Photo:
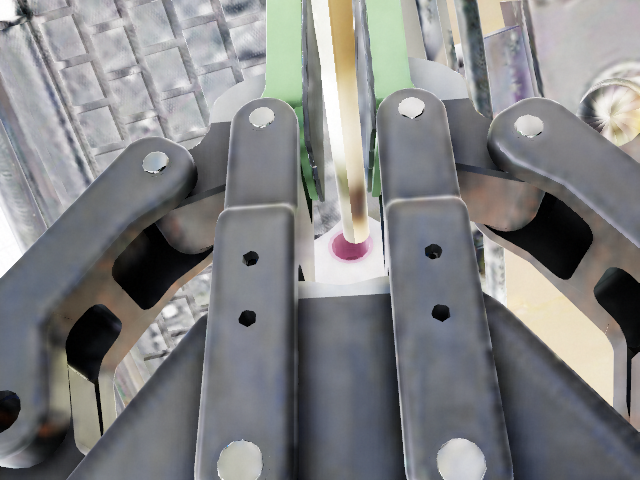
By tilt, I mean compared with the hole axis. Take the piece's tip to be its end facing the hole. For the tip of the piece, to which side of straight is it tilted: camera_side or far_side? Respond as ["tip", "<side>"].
["tip", "far_side"]

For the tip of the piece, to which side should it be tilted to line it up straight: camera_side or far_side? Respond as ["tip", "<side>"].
["tip", "camera_side"]

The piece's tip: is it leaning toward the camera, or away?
away

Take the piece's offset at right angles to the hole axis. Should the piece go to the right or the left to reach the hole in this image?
The left
